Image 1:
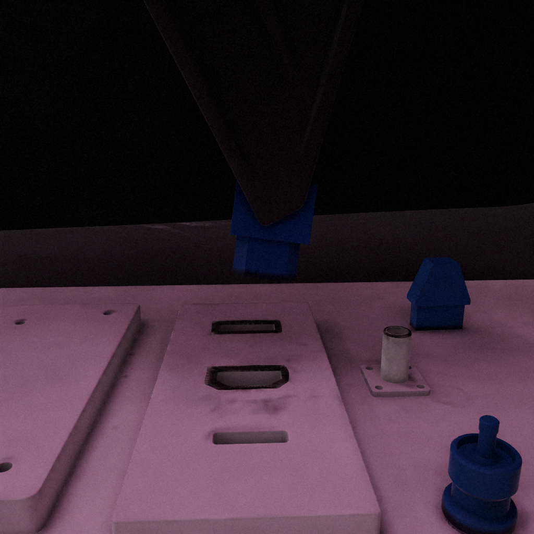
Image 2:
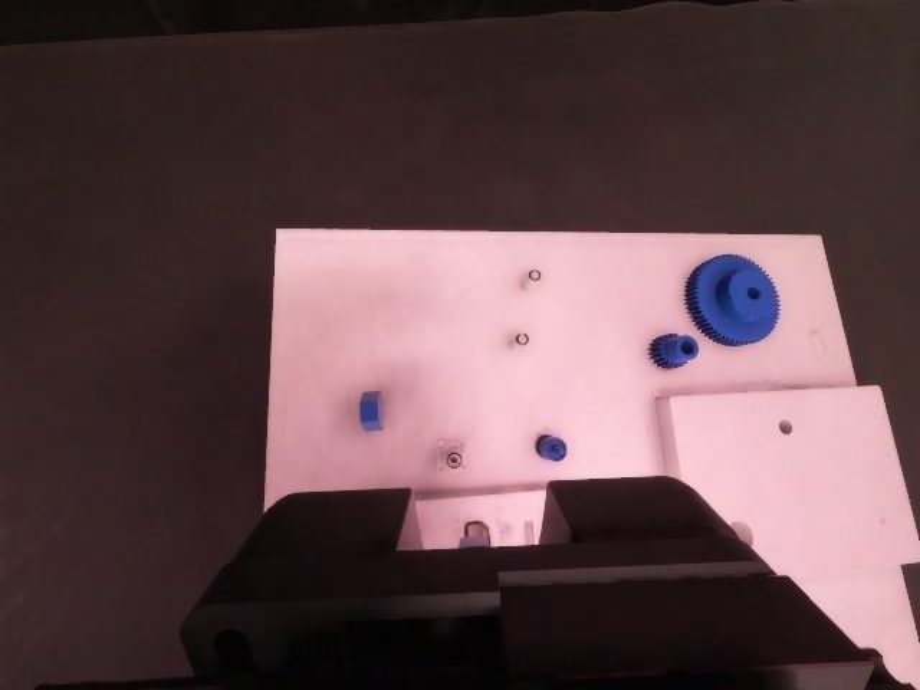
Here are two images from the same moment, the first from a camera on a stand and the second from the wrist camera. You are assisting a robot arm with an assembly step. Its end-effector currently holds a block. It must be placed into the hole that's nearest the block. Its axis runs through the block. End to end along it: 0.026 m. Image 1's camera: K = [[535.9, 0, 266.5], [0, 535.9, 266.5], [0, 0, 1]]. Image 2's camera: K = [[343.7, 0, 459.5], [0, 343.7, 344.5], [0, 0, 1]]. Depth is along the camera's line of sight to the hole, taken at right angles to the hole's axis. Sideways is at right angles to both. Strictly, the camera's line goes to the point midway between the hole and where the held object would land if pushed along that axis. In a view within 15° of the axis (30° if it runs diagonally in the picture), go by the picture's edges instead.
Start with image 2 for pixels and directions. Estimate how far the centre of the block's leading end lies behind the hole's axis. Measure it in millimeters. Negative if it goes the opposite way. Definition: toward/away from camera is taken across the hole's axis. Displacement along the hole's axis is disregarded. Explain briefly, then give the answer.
Image 2: leading end at [474, 557], hole at [477, 543]
Image 1: leading end at [263, 275], hole at [249, 377]
Let g be the gap along the axis, d the offset away from image 2's camera, and s the offset to the right in image 2
s ≈ -4.3 mm
In image 2 it looks 4.5 mm out along the axis: 0.37 g + 0.93 d + 0.03 s = 4.5
In image 1 it looks 27.4 mm out along the axis: 0.89 g - 0.16 d - 0.43 s = 27.4
Solving: g = 27.6 mm, d = -6.0 mm
Answer: -6.0
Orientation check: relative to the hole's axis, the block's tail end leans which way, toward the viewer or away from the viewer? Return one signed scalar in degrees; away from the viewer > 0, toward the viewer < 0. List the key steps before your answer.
If it were straight, the block would be seen about 23° from end-on
It's seen about 14° from end-on
Its tail end leans 23 - 14 = 9° toward the viewer, so its leading end points away from the viewer
Answer: -9
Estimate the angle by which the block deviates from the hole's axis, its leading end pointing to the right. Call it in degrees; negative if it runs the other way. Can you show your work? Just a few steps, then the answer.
Leading end at [474, 557]
10 mm back along its center line: [474, 564]
If it were straight, that would be at [477, 567]
The difference has a component of 1.6 px to the left
At about 2.39 px/mm, that's 1.6 / 2.39 = 0.7 mm
Its tail end leans asin(0.7 / 10) = 4° that way, so its leading end points to the right
Answer: +4
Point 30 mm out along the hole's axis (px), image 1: [247, 274]
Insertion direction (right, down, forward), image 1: [0.00, 0.96, 0.27]
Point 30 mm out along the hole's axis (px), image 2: [488, 569]
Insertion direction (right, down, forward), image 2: [-0.11, 0.17, 0.98]
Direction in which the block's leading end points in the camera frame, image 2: [0.02, 0.30, 0.95]
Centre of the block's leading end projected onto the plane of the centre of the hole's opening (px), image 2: [466, 535]
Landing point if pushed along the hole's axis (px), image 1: [264, 366]
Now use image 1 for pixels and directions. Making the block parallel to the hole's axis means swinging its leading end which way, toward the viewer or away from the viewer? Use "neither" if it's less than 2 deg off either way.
Away
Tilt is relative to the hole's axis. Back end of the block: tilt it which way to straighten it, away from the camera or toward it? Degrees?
Toward the camera, 7°
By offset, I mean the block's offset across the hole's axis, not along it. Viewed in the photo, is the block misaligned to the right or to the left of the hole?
Right
